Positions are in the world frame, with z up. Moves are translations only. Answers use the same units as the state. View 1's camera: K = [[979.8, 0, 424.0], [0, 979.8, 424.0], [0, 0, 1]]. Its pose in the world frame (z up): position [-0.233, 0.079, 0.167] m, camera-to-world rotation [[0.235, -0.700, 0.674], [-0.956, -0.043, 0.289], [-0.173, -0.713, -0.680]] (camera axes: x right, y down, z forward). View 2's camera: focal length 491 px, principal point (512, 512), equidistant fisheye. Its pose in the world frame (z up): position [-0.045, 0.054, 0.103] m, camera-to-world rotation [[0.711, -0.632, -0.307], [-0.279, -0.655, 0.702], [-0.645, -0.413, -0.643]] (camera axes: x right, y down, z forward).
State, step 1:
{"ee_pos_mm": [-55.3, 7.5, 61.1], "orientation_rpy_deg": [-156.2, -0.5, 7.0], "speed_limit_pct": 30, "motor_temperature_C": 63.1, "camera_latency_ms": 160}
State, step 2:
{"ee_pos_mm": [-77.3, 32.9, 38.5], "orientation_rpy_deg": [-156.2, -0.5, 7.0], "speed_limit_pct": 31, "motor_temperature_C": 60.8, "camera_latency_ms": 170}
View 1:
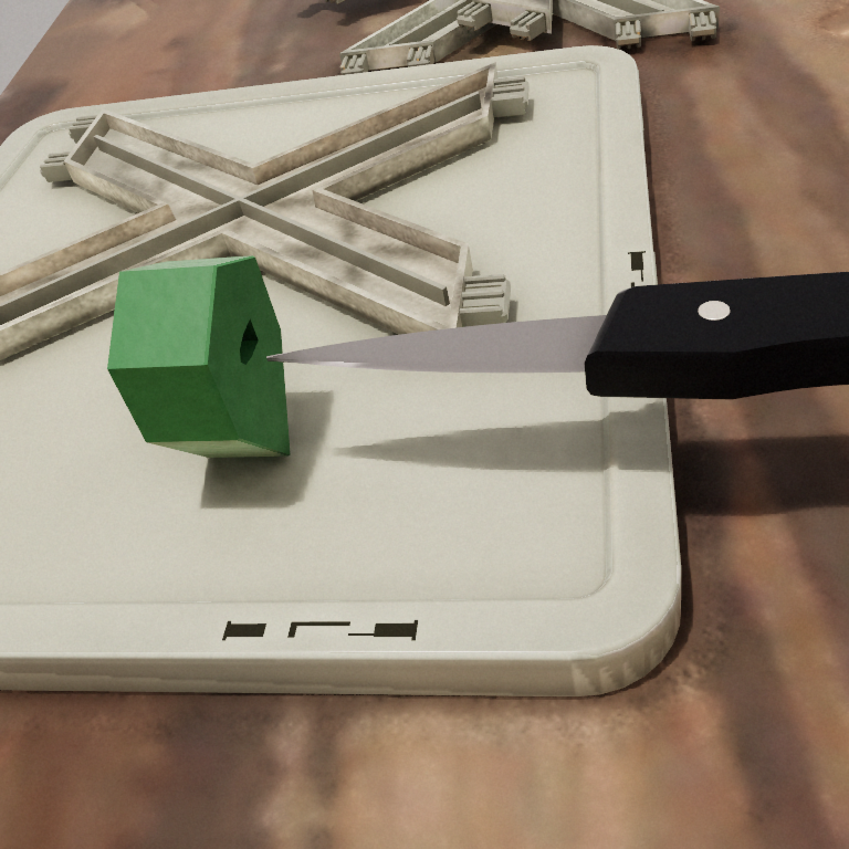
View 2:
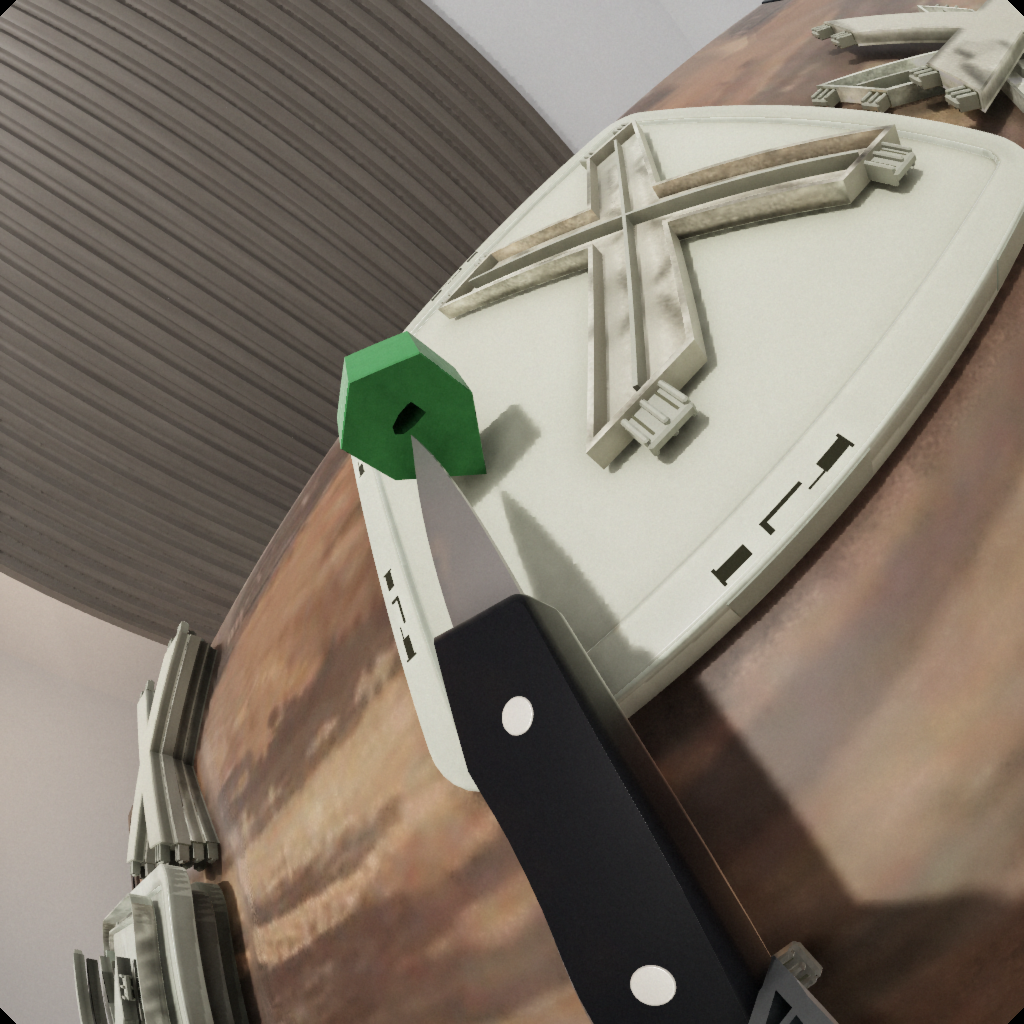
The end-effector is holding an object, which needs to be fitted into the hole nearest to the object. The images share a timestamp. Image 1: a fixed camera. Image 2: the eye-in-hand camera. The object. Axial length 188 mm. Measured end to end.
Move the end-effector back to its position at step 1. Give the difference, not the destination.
[22.0, -25.4, 22.6]

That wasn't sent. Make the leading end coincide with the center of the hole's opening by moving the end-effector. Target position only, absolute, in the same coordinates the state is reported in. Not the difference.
[-76.1, 37.1, 41.1]
